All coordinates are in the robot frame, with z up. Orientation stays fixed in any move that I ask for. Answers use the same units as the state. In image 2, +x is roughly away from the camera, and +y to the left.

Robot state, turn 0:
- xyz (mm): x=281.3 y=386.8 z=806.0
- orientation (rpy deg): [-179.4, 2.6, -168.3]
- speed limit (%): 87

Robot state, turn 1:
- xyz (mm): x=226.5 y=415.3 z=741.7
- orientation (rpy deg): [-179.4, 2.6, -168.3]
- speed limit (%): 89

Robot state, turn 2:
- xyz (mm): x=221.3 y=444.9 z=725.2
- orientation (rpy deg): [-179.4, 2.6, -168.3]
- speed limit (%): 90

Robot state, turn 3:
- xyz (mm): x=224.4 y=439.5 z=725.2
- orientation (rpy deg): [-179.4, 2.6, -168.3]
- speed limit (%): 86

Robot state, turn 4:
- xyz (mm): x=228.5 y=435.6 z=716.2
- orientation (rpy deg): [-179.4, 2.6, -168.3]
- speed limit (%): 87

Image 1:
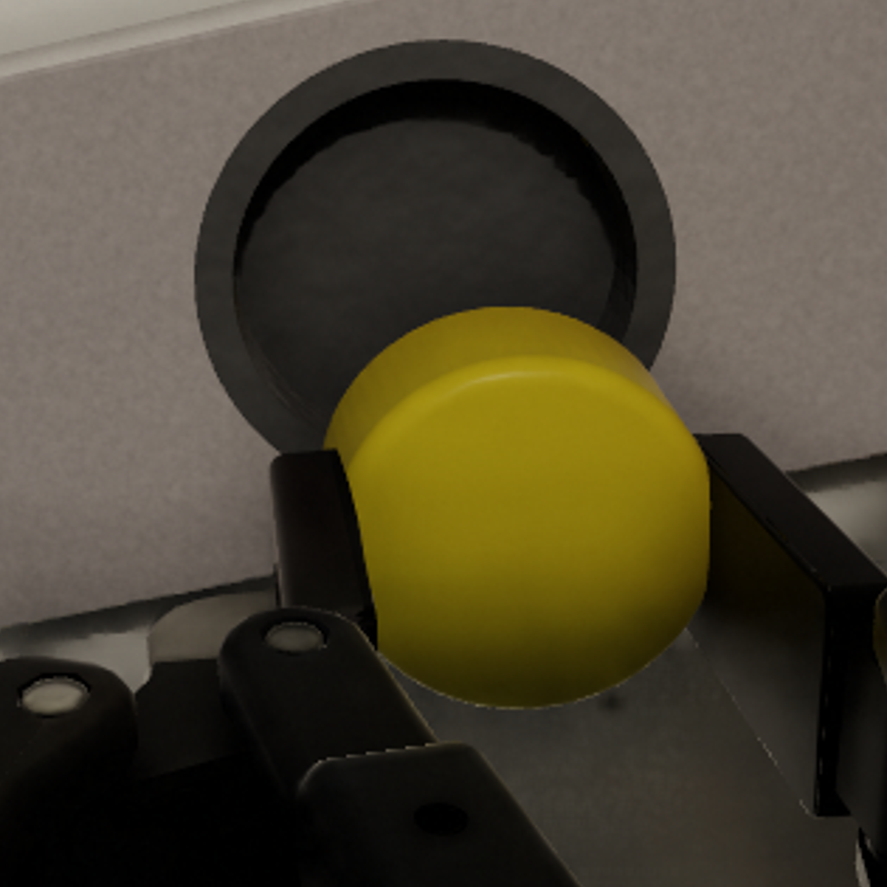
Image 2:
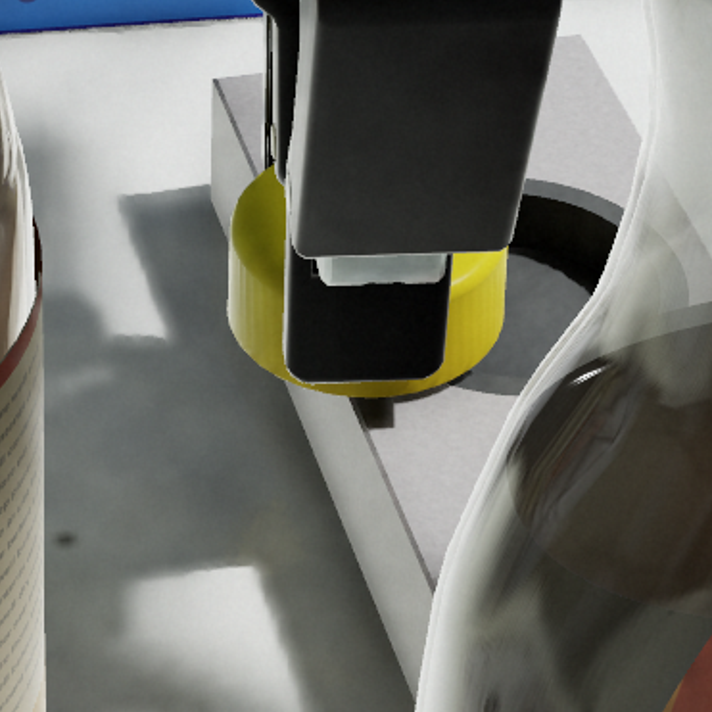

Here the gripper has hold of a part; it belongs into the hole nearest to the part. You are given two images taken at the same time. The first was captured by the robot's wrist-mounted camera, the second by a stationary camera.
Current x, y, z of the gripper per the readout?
x=228.5 y=435.6 z=716.2

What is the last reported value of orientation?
[-179.4, 2.6, -168.3]

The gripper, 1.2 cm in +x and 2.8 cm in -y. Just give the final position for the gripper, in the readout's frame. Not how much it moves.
x=240.5 y=407.6 z=716.2
